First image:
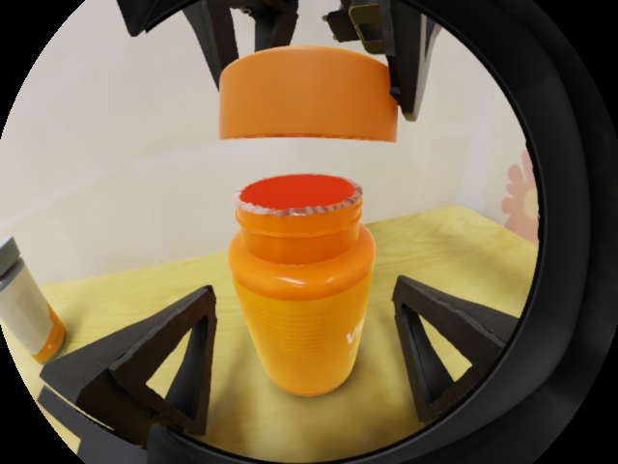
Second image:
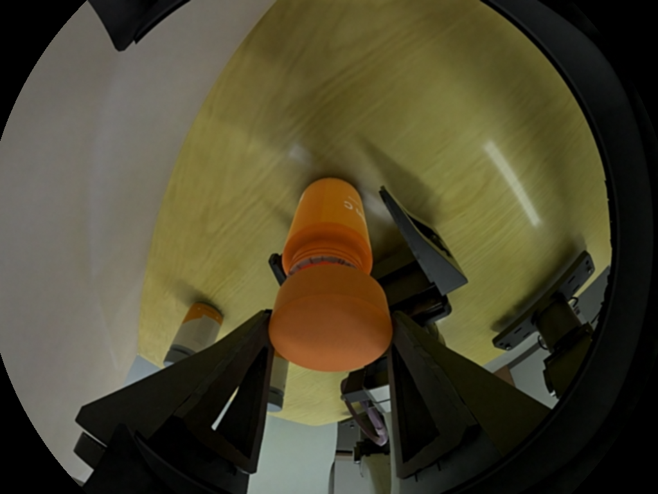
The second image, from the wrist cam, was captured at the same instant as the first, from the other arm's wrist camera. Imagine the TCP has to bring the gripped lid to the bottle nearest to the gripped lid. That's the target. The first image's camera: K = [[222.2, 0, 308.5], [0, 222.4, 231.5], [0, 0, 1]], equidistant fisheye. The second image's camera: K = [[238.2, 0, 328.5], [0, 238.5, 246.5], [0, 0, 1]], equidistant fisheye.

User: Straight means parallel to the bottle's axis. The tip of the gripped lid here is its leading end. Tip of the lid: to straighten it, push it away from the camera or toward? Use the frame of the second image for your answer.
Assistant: Toward
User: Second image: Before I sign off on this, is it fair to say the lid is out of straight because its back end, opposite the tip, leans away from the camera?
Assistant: No
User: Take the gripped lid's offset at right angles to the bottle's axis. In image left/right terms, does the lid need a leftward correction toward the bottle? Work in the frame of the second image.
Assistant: Yes
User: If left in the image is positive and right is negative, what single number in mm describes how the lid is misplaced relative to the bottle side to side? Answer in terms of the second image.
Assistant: -3 mm
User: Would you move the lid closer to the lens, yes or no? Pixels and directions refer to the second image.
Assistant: No
